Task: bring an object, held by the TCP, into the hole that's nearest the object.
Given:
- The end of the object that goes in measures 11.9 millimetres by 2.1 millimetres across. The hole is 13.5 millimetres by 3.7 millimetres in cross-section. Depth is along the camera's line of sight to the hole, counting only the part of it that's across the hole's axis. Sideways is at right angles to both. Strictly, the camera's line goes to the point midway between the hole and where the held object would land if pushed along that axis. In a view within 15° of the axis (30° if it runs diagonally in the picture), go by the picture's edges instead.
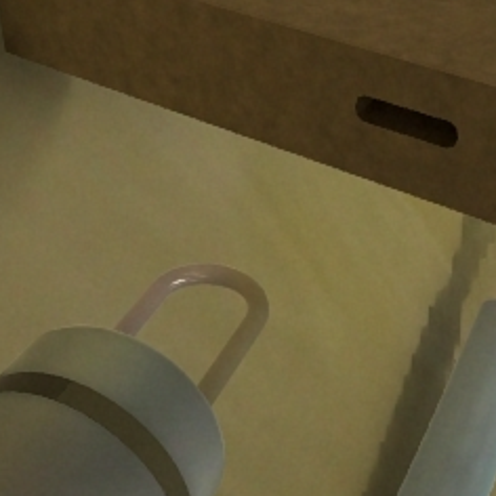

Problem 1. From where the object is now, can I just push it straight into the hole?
Not yet. Swing the object's rear end 5° left and 7° to the far side, pivoting on its leading end. Shift the object 2.1 mm right and 0.8 mm to the far side. Then slide it straight in.
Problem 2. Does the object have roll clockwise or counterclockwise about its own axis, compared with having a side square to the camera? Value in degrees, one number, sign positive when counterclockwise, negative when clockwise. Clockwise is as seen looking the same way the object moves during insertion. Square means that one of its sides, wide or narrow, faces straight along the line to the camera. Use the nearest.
+27
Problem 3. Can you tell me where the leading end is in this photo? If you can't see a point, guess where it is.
(232, 271)
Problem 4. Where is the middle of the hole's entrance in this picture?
(405, 121)
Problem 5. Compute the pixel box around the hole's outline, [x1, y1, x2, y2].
[354, 95, 458, 147]
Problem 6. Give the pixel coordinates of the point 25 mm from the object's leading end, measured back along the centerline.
(97, 448)
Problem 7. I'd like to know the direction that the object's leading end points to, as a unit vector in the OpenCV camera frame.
[0.43, -0.50, 0.75]
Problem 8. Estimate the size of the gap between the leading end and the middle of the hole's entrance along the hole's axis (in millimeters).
35.8 mm
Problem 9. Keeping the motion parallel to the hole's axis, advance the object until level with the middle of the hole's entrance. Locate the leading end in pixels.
(396, 105)
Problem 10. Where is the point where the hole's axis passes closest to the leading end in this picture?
(244, 290)
